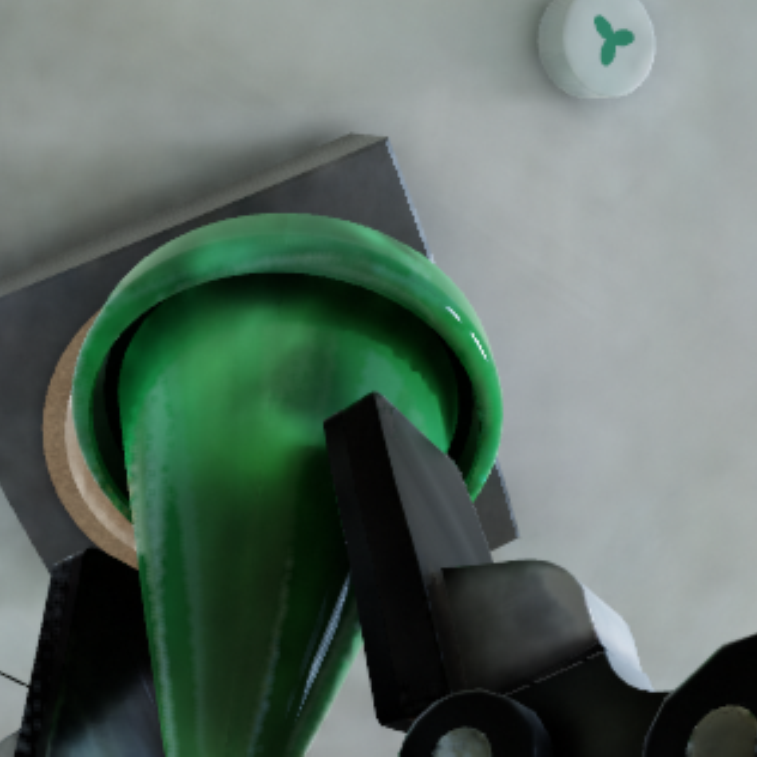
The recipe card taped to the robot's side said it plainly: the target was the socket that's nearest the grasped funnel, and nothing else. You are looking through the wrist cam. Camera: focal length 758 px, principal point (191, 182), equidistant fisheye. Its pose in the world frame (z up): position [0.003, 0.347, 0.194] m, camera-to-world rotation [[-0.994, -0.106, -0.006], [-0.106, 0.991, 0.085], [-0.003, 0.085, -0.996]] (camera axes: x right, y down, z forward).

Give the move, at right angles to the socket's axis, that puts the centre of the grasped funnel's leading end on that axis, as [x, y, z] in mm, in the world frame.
[6.3, 23.8, 0.0]
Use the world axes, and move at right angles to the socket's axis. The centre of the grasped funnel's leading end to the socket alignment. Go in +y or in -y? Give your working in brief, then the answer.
Move right ≈ -13.0 mm, along [-0.96, -0.29, 0.00]
Move away from the camera ≈ 21.0 mm, along [-0.29, 0.96, 0.00]
y: -13.0 × -0.29 + 21.0 × 0.96 = 23.9 mm
Answer: +y
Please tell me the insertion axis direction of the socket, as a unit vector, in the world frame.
[0.00, 0.00, -1.00]
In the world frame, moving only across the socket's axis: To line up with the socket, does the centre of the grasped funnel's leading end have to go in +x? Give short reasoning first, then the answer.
Move right ≈ -13.0 mm, along [-0.96, -0.29, 0.00]
Move away from the camera ≈ 21.0 mm, along [-0.29, 0.96, 0.00]
x: -13.0 × -0.96 + 21.0 × -0.29 = 6.4 mm
Answer: yes
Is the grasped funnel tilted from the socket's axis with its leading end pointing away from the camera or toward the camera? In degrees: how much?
toward, 13 deg
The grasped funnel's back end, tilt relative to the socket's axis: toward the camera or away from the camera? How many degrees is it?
away, 13 deg
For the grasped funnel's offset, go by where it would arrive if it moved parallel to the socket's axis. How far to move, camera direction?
21.0 mm away from the camera.
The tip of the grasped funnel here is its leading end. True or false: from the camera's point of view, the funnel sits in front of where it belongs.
True
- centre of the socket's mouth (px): (225, 442)
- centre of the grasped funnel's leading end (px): (287, 404)
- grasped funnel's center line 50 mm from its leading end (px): (251, 646)
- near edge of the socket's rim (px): (195, 290)
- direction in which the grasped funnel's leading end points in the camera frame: [0.18, -0.33, 0.93]
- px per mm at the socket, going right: 4.5
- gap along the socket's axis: 35.3 mm
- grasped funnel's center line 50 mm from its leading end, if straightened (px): (340, 569)
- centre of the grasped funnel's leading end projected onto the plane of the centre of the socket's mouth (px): (267, 343)
